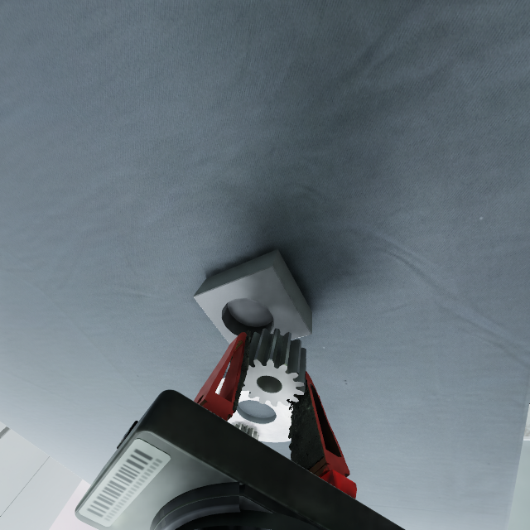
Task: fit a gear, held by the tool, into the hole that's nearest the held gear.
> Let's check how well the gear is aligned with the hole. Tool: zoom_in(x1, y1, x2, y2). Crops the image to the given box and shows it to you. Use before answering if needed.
zoom_in(190, 210, 410, 430)
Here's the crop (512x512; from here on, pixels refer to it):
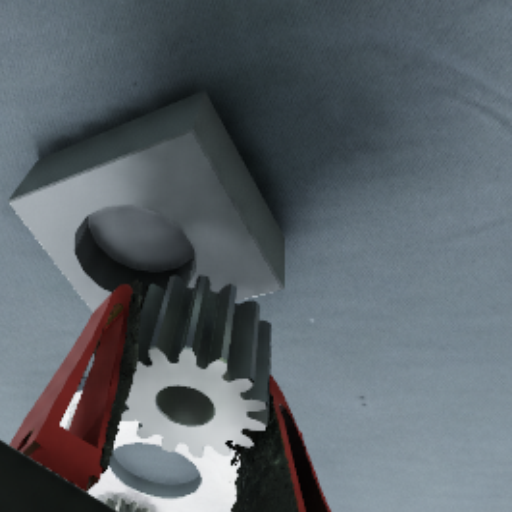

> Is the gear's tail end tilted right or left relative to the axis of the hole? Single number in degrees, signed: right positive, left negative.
-1

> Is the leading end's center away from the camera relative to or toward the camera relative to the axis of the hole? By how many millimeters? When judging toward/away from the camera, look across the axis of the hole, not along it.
toward, 6 mm
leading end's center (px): [200, 328]
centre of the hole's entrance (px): [134, 255]
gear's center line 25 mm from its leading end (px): [185, 405]
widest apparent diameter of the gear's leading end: 144 px
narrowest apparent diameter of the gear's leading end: 100 px
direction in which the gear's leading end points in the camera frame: [0.19, -0.46, 0.87]
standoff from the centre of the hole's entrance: 27 mm
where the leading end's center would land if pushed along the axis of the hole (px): [211, 264]
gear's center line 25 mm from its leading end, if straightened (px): [186, 407]
